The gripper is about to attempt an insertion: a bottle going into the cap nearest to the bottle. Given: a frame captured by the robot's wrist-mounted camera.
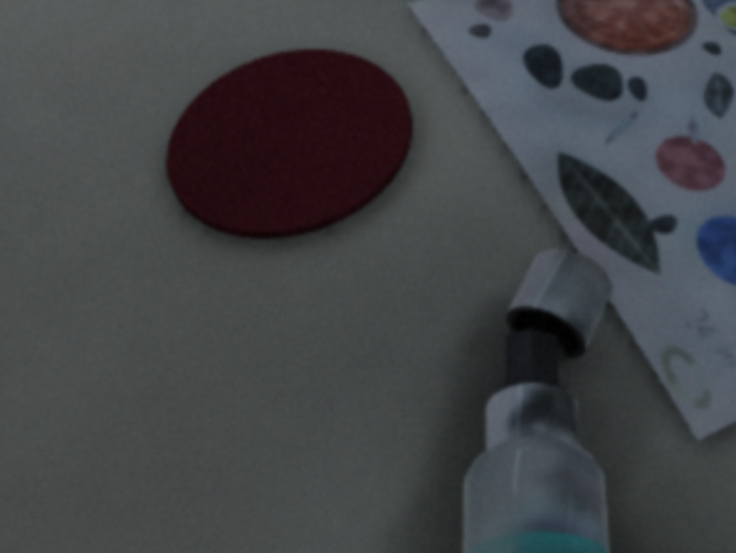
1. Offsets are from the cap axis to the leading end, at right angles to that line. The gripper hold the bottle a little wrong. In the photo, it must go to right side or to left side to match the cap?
Right side
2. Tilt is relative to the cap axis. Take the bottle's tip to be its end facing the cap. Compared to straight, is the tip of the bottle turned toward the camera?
No
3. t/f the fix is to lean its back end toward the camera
false
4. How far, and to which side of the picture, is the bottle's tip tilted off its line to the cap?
22° to the left
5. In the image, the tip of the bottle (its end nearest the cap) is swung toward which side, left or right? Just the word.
left
